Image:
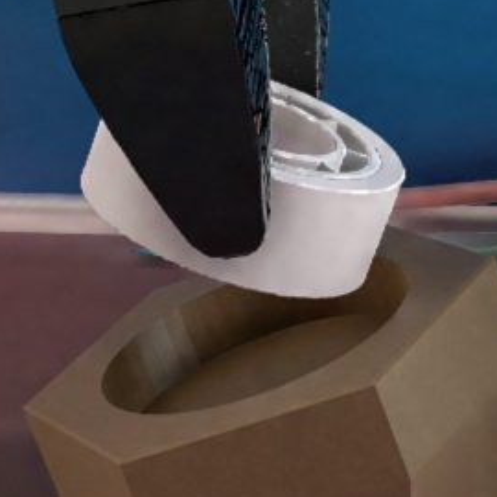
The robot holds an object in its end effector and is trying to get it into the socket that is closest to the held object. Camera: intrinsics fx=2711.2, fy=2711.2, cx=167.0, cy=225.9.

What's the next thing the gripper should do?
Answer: Swing the object's tail end 38 degrees to the left and 7 degrees away from the viewer, pivoting on its leading end. Shift the object 2.8 mm away from the viewer. Then push it straight in.

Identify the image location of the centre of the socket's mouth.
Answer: [253, 331]

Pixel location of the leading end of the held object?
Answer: [223, 226]

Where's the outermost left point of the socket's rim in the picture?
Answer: [101, 390]

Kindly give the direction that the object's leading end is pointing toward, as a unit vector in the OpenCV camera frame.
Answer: [-0.32, 0.89, 0.34]

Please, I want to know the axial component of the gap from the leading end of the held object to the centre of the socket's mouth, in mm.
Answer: 21.0

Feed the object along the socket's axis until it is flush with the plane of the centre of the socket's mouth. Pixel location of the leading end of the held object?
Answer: [264, 333]
